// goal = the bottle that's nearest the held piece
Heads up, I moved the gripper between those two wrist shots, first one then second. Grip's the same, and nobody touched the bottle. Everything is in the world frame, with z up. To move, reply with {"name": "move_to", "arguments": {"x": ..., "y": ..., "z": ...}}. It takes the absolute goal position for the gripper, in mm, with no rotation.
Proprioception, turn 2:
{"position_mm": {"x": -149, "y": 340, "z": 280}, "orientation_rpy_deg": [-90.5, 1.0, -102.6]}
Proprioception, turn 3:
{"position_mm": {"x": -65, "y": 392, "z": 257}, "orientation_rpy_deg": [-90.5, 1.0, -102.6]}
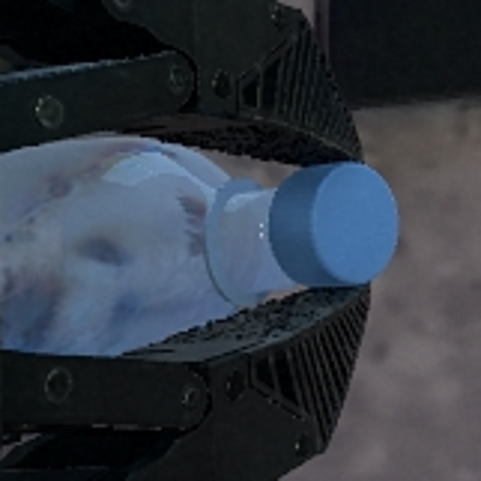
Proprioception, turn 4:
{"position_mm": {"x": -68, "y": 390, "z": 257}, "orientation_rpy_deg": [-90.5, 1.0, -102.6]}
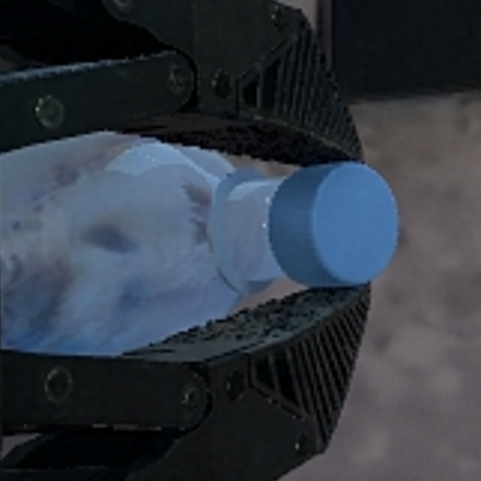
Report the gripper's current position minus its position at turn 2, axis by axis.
{"x": 81, "y": 50, "z": -23}
